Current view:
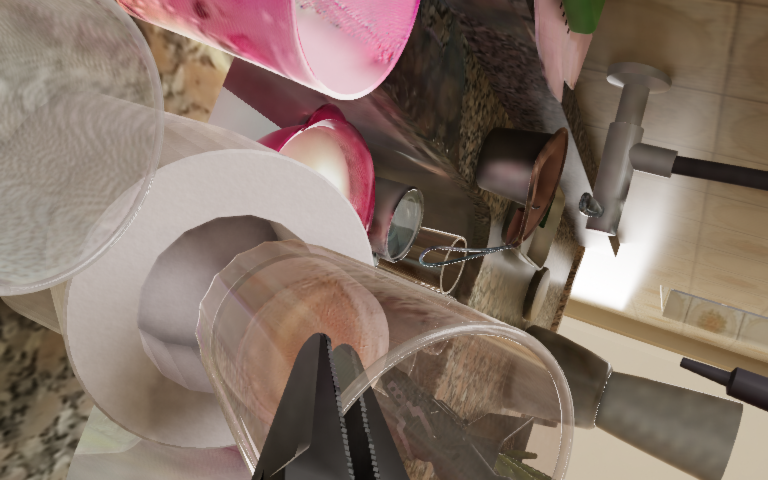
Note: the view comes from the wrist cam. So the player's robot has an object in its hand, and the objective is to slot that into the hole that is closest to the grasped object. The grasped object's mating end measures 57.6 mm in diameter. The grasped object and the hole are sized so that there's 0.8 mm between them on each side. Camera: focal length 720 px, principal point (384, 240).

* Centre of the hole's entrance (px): (235, 306)
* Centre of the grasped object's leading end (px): (276, 317)
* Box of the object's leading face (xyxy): [193, 238, 351, 393]
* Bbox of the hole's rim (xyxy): [136, 216, 322, 393]
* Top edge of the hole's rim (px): (229, 215)
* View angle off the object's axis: 30°
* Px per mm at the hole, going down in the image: 3.0
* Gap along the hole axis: 13.5 mm
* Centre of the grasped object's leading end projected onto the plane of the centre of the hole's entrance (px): (262, 302)
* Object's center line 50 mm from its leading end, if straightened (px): (348, 390)

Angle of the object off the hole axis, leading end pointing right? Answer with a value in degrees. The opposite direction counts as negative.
-1
